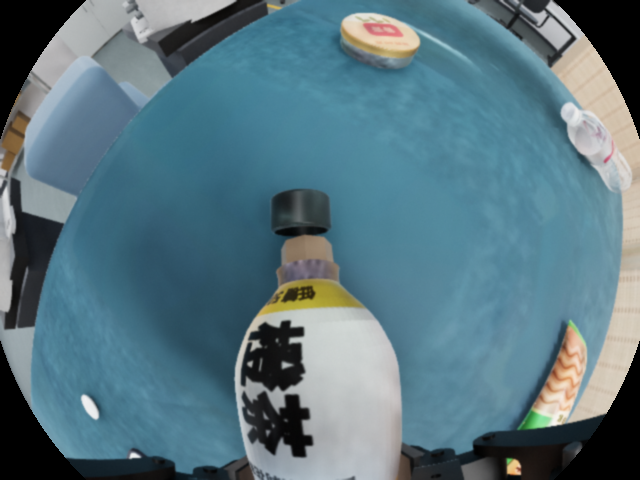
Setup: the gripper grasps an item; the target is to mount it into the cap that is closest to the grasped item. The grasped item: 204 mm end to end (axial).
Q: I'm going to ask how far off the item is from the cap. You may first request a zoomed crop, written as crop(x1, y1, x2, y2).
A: crop(170, 170, 430, 430)
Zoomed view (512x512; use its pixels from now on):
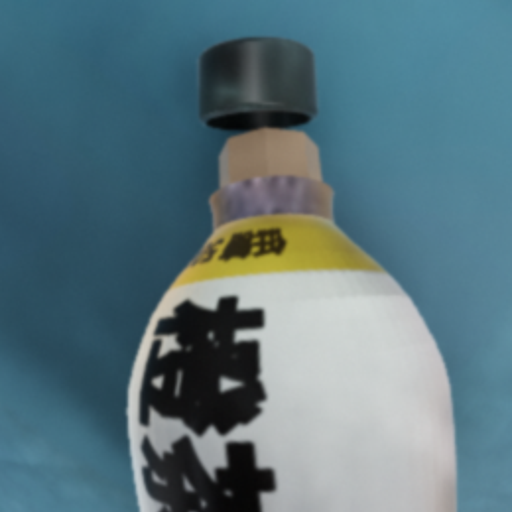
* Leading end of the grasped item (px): [268, 151]
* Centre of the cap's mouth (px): [258, 121]
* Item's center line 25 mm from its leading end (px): [275, 250]
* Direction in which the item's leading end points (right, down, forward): [-0.09, -0.88, 0.46]
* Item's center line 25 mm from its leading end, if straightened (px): [274, 252]
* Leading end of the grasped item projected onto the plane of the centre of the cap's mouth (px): [266, 122]
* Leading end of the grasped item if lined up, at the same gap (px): [260, 151]
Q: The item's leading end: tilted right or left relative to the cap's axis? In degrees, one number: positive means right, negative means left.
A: -0.8
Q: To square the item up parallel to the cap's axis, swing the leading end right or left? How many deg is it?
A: 0.8 degrees right
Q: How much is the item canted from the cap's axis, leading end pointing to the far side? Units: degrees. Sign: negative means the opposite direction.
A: 19.5
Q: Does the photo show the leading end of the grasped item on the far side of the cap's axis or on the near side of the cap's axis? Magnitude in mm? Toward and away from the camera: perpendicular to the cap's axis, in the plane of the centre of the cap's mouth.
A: Unclear from this view: somewhere between 5.0 mm to the near side and 6.0 mm to the far side. I'd look again from closer, or from another side.
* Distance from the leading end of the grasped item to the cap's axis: 2.6 mm
